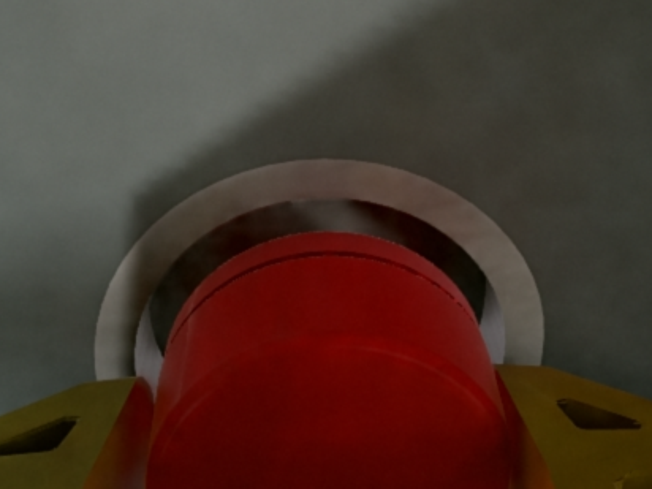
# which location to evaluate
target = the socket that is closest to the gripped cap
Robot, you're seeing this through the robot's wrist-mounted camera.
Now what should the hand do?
It's lined up and straight, so push it straight in.
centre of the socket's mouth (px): (323, 364)
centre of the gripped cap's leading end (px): (325, 371)
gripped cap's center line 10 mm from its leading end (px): (330, 443)
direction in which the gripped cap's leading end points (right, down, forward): [-0.04, -0.36, 0.93]
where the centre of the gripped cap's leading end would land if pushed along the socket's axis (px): (325, 363)
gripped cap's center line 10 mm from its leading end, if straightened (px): (329, 444)
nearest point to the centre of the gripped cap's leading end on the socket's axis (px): (323, 372)
